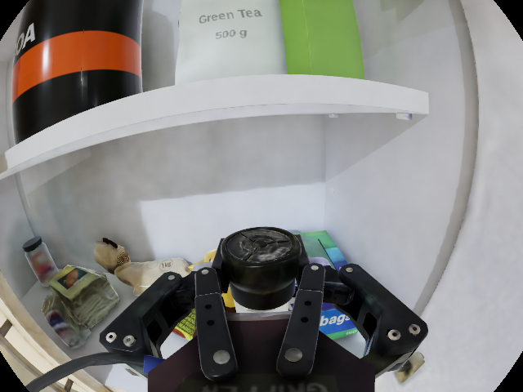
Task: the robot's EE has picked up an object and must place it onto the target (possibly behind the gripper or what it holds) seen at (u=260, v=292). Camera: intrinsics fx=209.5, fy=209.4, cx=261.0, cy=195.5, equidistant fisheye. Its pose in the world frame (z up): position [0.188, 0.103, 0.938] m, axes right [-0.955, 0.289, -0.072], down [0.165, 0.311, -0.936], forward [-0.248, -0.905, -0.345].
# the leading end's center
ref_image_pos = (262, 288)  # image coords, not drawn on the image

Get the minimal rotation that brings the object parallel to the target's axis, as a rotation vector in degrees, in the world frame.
[-3, 2, 0]

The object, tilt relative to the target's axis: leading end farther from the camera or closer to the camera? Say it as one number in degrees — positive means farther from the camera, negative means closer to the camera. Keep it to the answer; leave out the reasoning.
-4

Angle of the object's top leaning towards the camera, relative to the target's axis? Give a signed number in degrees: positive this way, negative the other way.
-4
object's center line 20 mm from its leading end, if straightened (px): (260, 267)

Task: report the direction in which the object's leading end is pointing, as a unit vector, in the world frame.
[0.03, 0.06, -1.00]
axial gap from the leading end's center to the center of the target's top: 4.3 mm
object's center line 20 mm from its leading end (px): (261, 266)

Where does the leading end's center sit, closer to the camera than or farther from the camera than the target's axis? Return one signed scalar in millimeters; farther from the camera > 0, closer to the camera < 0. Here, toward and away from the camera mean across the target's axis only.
0.3
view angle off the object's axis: 48°

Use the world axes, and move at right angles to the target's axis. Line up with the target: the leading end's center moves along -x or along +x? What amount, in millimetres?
2.4 mm +x

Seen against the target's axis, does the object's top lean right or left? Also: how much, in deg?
1° right
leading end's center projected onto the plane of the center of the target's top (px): (263, 292)
